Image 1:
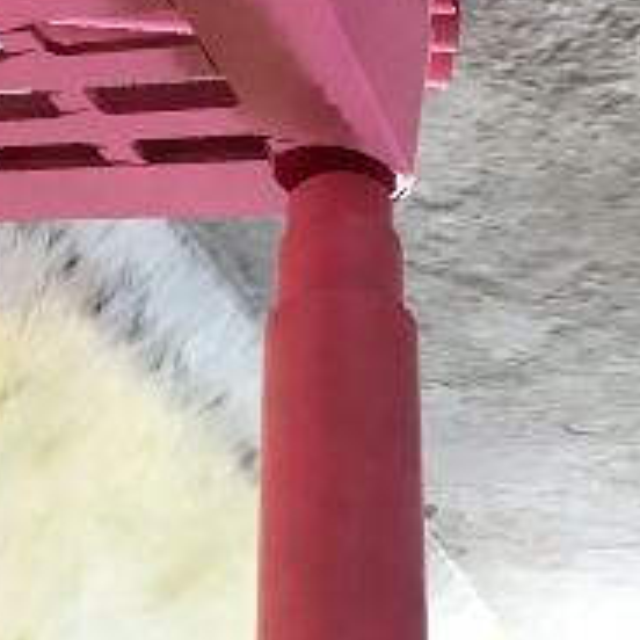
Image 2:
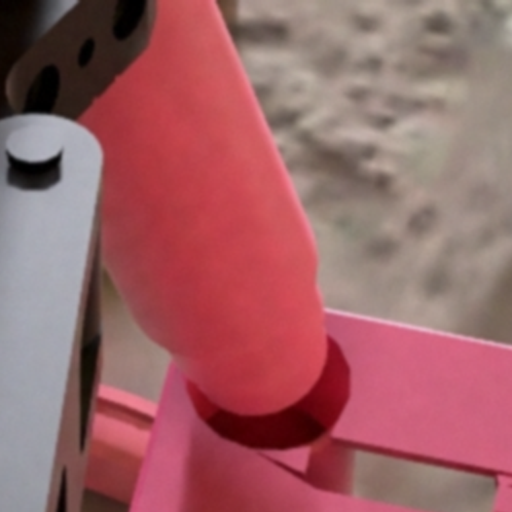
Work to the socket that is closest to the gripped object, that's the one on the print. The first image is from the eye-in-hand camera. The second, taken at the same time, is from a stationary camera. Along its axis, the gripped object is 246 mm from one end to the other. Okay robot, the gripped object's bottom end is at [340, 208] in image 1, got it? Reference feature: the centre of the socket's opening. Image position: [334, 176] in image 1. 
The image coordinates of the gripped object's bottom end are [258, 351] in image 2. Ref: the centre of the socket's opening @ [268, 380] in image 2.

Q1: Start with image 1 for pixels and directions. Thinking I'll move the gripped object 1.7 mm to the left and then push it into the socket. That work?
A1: Not yet. Swing the gripped object's back end 6.8° to the left and 13.9° away from the viewer, pivoting on its leading end. Then make that move, and push it straight in.
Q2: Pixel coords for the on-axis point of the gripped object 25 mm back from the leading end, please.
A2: [340, 336]
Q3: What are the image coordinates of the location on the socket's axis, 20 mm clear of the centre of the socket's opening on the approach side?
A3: [317, 289]
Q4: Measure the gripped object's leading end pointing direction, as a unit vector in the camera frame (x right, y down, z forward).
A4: [0.01, -0.93, 0.37]
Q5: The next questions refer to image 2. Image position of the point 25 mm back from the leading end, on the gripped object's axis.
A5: [218, 267]
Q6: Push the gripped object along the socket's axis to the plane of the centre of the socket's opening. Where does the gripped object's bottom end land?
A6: [257, 374]
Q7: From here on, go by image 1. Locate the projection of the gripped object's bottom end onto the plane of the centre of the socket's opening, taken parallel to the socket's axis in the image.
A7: [344, 178]
